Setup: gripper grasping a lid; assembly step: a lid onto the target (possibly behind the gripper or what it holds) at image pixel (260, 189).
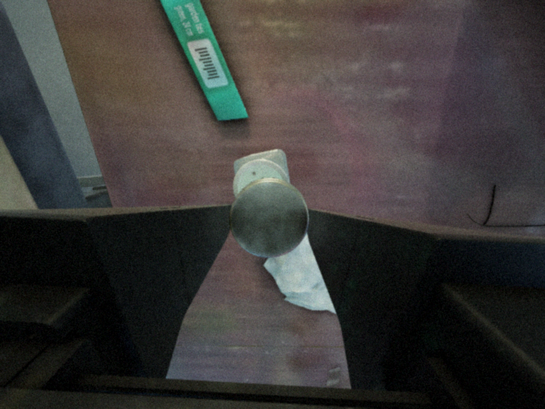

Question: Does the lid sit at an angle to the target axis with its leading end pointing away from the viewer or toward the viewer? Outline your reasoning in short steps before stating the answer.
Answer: Leading end at (269, 216)
10 mm back along its center line: (269, 220)
If it were straight, that would be at (268, 223)
The difference has a component of 2.6 px toward the viewer
At about 1.71 px/mm, that's 2.6 / 1.71 = 1.5 mm
Its tail end leans asin(1.5 / 10) = 9° that way, so its leading end points away from the viewer
So: Away
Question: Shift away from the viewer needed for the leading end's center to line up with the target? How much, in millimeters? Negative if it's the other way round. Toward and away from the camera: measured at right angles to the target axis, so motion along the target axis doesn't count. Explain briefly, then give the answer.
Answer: Leading end at (269, 216), target at (260, 189)
Gap along the axis ≈ 20.7 mm
Pushed straight on, it lands at (270, 204)
Its miss has a component of 12.9 px away from the viewer
Scale that way ≈ 1.39 px/mm
Offset = 12.9 / 1.39 = 9.3 mm
So: -9.3
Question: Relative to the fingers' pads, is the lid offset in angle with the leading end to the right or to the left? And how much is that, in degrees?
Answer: 1 deg left
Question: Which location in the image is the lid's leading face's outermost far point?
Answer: (261, 251)
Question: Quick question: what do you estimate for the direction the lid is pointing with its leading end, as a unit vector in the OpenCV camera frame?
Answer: [0.00, -0.17, 0.99]
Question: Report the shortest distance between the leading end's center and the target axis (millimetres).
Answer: 12.8
